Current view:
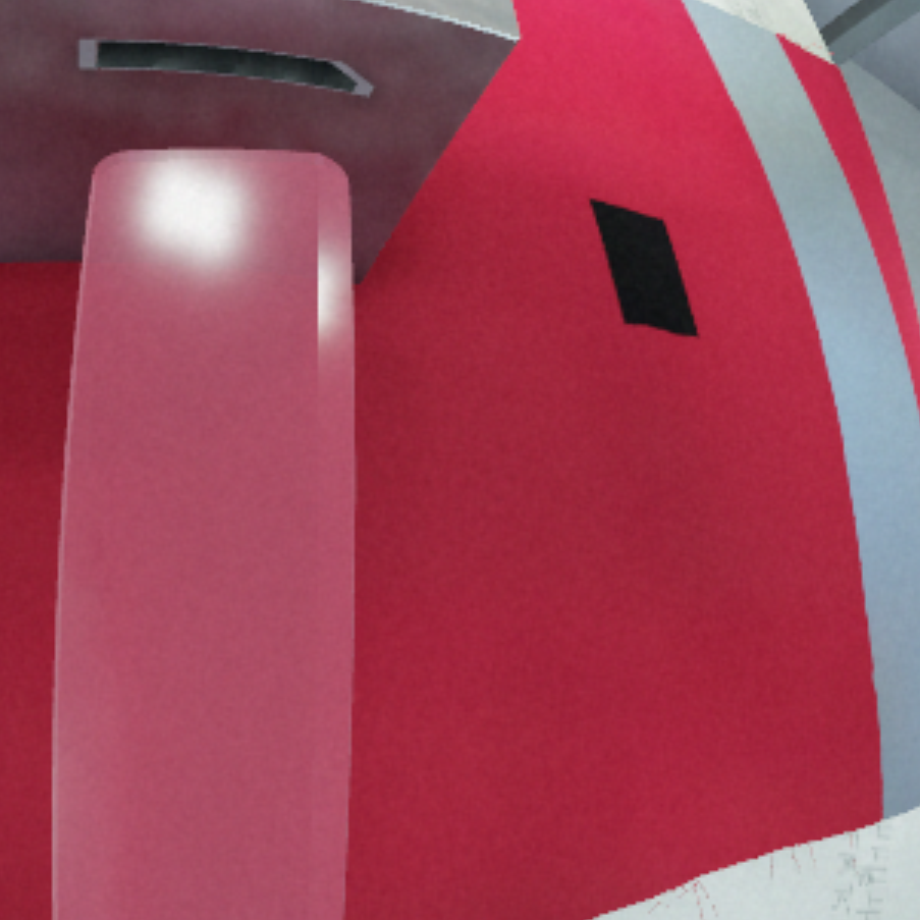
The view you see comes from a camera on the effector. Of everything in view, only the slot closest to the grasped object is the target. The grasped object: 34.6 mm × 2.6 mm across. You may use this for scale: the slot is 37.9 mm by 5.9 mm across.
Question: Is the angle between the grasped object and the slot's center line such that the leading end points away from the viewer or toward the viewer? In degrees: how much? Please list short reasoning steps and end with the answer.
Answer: Leading end at (222, 154)
50 mm back along its center line: (210, 455)
If it were straight, that would be at (210, 458)
The difference has a component of 3.1 px toward the viewer
At about 2.73 px/mm, that's 3.1 / 2.73 = 1.1 mm
Its tail end leans asin(1.1 / 50) = 1° that way, so its leading end points away from the viewer
Final answer: away, 1°
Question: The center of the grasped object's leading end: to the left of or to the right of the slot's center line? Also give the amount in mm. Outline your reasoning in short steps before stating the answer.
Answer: Leading end at (222, 154), slot at (229, 61)
Gap along the axis ≈ 18.3 mm
Pushed straight in, it lands at (226, 75)
Its miss has a component of 2.6 px to the left
Scale that way ≈ 6.96 px/mm
Offset = 2.6 / 6.96 = 0.4 mm
Final answer: left, 0.4 mm
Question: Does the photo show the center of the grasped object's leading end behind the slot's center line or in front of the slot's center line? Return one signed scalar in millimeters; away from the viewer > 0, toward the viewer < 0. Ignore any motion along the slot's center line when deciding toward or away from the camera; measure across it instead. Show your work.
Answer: Leading end at (222, 154), slot at (229, 61)
Gap along the axis ≈ 18.3 mm
Pushed straight in, it lands at (226, 75)
Its miss has a component of 13.8 px away from the viewer
Scale that way ≈ 4.27 px/mm
Offset = 13.8 / 4.27 = 3.2 mm
Final answer: 3.2
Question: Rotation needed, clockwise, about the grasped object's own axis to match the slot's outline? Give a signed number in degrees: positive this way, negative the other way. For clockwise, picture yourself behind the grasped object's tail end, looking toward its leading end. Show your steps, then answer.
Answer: Across its leading end, its midline runs from (107, 157) to (338, 160)
Matched to the slot, that would run from (106, 147) to (335, 169)
So it's rolled about 8° anticlockwise
Final answer: 8
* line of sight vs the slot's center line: 42°
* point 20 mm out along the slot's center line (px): (225, 148)
